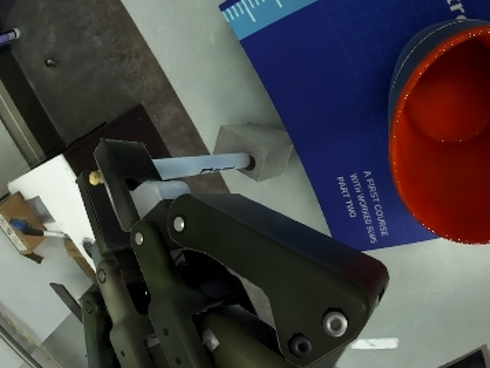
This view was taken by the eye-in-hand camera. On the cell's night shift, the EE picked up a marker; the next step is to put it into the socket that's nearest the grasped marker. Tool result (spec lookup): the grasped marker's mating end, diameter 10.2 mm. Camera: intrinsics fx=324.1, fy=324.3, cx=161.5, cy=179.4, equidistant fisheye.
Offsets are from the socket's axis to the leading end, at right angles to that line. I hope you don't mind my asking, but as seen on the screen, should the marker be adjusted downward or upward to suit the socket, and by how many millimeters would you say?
Downward, 3 mm

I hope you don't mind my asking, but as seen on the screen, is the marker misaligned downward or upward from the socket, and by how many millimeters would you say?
Upward, 3 mm

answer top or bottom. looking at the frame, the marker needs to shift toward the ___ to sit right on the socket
bottom

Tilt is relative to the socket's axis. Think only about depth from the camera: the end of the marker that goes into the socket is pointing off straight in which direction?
Away from the camera

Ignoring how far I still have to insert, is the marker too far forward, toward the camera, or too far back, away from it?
It's too far back.

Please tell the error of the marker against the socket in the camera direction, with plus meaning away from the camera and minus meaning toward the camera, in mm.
+3 mm

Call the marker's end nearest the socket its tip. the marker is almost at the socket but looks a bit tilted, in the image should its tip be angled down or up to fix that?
its tip should be angled up.
